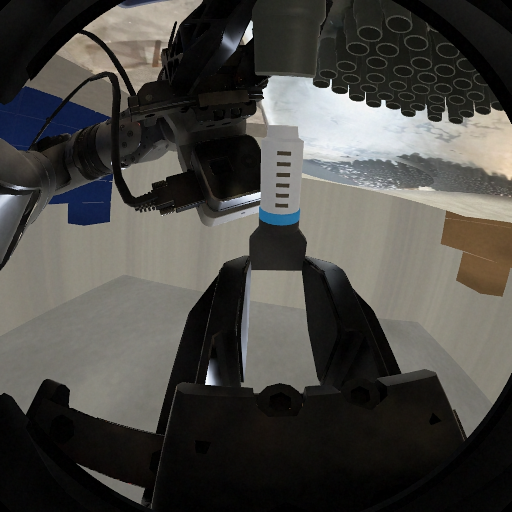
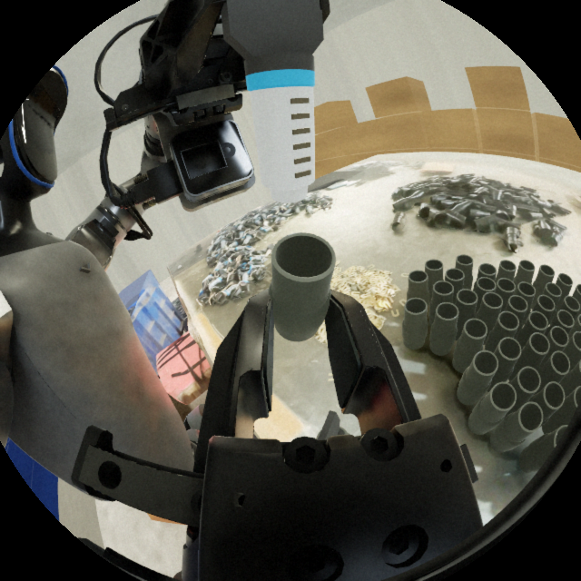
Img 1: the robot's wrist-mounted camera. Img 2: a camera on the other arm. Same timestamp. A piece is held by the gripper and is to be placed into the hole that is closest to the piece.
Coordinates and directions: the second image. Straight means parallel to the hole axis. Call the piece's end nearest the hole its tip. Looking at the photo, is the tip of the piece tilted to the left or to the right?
To the right.
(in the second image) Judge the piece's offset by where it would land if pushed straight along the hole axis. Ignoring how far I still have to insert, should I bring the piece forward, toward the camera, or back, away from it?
I should bring it forward.
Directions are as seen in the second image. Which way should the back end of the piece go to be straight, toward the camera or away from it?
Toward the camera, by 7°.
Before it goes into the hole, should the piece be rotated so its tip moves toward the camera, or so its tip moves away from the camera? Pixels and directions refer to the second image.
It should be rotated so its tip moves away from the camera.
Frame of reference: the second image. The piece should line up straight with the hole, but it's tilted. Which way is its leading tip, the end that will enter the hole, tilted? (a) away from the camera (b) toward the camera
b
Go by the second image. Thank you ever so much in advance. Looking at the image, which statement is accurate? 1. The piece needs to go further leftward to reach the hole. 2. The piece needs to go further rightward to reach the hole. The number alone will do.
2
